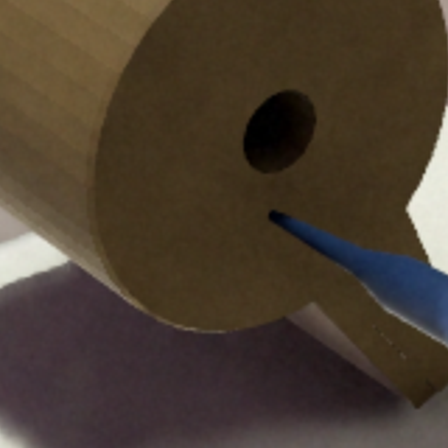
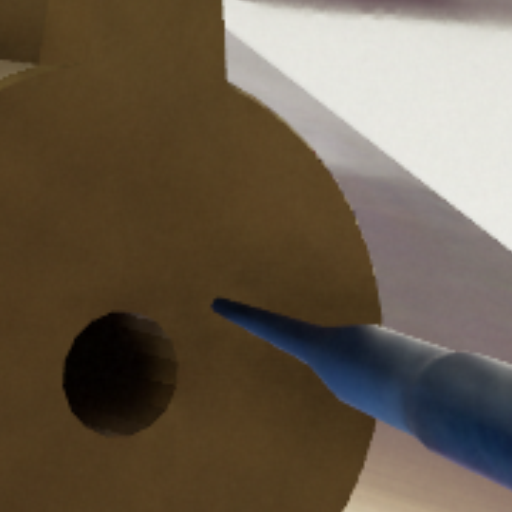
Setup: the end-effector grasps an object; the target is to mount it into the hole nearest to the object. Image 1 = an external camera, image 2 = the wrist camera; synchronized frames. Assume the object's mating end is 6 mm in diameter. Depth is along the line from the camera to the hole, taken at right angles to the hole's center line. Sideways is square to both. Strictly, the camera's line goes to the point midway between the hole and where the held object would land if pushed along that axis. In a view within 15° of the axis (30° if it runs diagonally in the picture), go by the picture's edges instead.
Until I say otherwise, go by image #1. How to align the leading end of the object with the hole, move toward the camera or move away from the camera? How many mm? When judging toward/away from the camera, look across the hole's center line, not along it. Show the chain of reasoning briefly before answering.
Image #1: leading end at (272, 215), hole at (279, 131)
Image #2: leading end at (218, 305), hole at (121, 374)
Let g be the gap along the axis, d the offset away from image #1's camera, and s the offset downward in image #1
s ≈ 6.2 mm
In image #1 it looks 3.2 mm out along the axis: 0.72 g + 0.7 d - 0.01 s = 3.2
In image #2 it looks 4.4 mm out along the axis: 0.51 g - 0.43 d + 0.75 s = 4.4
Solving: g = 1.8 mm, d = 2.8 mm
Answer: toward, 2.8 mm
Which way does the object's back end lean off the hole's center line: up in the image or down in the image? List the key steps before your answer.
Leading end at (272, 215)
20 mm back along its center line: (425, 297)
If it were straight, that would be at (425, 317)
The difference has a component of 17.1 px up in the image
At about 12.5 px/mm, that's 17.1 / 12.5 = 1.4 mm
Its back end leans asin(1.4 / 20) = 4° that way, so its leading end points down in the image
Answer: up
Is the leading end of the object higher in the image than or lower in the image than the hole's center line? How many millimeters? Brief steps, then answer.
Leading end at (272, 215), hole at (279, 131)
Gap along the axis ≈ 1.9 mm
Pushed straight in, it lands at (259, 206)
Its miss has a component of 73.6 px down in the image
Scale that way ≈ 11.92 px/mm
Offset = 73.6 / 11.92 = 6.2 mm
Answer: lower, 6.2 mm
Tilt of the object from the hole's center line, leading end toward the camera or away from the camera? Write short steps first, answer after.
Leading end at (272, 215)
20 mm back along its center line: (425, 297)
If it were straight, that would be at (425, 317)
The difference has a component of 10.5 px toward the camera
At about 8.11 px/mm, that's 10.5 / 8.11 = 1.3 mm
Its back end leans asin(1.3 / 20) = 4° that way, so its leading end points away from the camera
Answer: away
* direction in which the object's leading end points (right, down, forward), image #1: [-0.70, -0.37, 0.61]
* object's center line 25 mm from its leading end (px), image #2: (440, 397)
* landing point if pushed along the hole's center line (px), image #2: (202, 301)
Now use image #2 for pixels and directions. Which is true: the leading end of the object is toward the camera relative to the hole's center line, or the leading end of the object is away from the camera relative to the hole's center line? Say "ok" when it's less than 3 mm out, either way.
away
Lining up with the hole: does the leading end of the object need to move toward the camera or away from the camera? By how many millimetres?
toward, 4.1 mm
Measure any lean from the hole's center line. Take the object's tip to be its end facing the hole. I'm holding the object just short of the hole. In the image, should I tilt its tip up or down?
Down
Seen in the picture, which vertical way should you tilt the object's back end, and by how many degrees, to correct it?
Up, 5°
